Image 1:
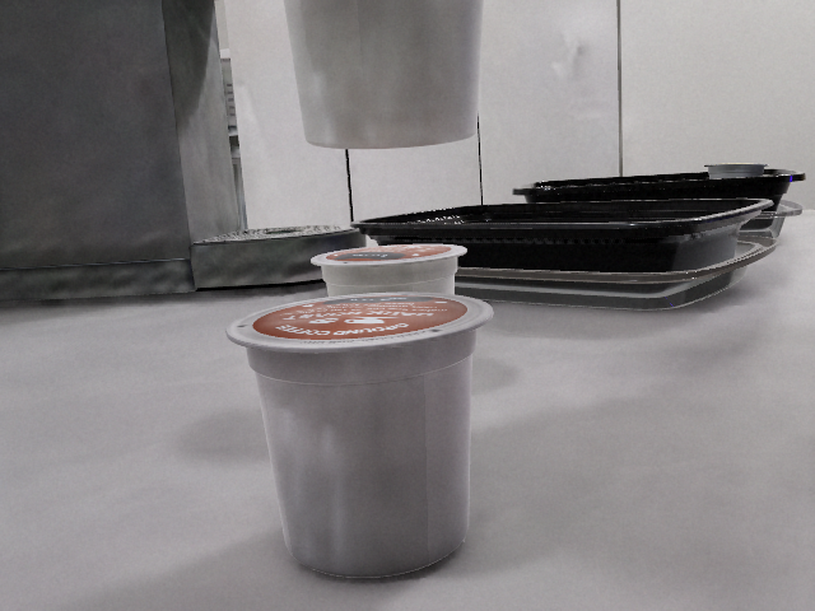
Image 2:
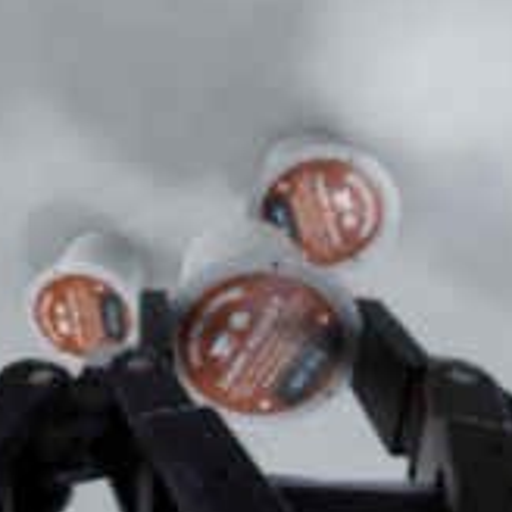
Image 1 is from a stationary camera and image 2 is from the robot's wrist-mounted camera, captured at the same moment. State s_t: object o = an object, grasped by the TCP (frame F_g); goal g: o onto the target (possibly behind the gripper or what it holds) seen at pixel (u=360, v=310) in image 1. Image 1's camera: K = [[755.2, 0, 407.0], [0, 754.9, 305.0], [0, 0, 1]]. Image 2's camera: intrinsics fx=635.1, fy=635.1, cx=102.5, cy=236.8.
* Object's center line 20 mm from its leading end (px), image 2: x=248, y=301
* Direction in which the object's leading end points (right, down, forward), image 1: [0.05, 0.94, 0.33]
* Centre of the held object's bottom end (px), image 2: x=241, y=273
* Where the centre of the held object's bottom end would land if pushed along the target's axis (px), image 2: x=243, y=229
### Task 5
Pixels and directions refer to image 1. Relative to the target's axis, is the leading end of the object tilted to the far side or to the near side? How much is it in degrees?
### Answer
Far side, 9 deg
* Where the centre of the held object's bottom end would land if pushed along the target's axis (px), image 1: x=401, y=286
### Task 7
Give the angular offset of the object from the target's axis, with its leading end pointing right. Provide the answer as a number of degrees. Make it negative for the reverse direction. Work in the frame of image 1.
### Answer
-1
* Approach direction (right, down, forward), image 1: [0.07, 0.98, 0.18]
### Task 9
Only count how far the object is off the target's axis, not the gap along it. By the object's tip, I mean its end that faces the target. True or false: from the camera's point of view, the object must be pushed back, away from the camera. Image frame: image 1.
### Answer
False
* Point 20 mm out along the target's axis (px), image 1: x=351, y=205
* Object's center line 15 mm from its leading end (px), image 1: x=387, y=65
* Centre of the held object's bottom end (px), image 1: x=391, y=138
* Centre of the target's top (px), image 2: x=320, y=215
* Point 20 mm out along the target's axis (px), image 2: x=325, y=241
